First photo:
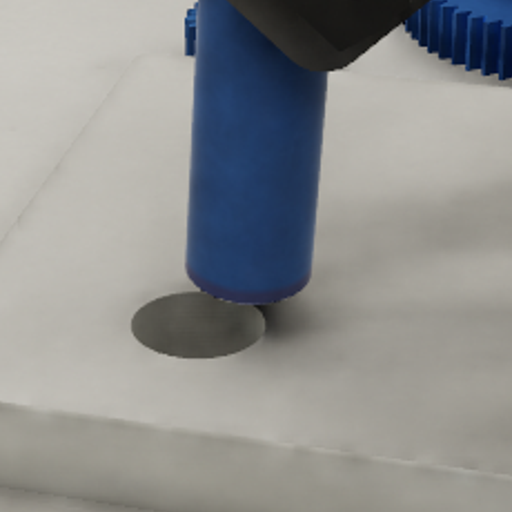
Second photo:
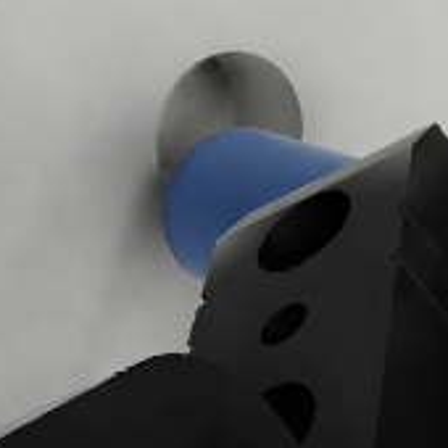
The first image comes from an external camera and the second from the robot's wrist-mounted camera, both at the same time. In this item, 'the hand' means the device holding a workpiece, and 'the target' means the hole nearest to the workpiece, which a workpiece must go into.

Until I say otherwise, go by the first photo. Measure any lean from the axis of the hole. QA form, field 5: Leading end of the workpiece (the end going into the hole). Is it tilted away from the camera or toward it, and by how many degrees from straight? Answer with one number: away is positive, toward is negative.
6°

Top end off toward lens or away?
toward

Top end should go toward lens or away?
away

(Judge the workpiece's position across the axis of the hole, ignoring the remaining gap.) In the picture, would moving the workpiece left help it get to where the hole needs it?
Yes

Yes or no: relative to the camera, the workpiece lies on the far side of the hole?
Yes

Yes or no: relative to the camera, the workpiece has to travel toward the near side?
Yes

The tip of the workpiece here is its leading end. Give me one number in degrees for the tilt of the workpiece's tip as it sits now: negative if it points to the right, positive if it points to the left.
+3°
